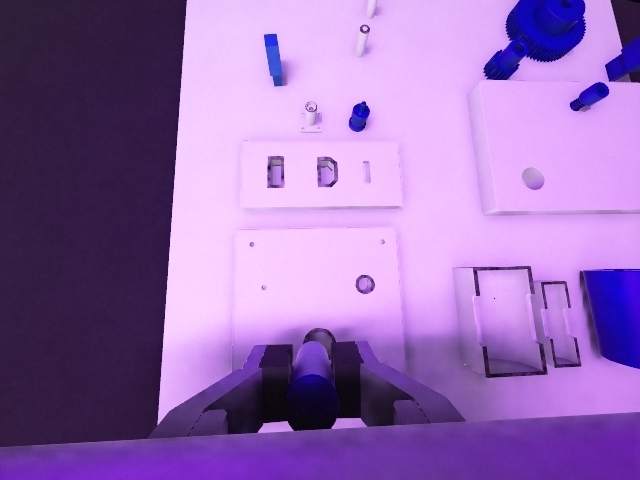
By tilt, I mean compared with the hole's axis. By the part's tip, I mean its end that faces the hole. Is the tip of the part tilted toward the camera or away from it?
away
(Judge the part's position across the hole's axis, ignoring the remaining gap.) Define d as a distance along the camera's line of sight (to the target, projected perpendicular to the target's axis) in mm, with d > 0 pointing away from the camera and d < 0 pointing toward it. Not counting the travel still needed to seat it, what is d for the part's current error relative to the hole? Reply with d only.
-4.9
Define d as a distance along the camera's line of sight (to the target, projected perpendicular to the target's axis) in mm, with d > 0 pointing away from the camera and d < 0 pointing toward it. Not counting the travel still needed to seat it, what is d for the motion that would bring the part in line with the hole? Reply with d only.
4.9
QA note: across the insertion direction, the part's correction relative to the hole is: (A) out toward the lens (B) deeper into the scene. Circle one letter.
B
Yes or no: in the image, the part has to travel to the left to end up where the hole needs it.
No
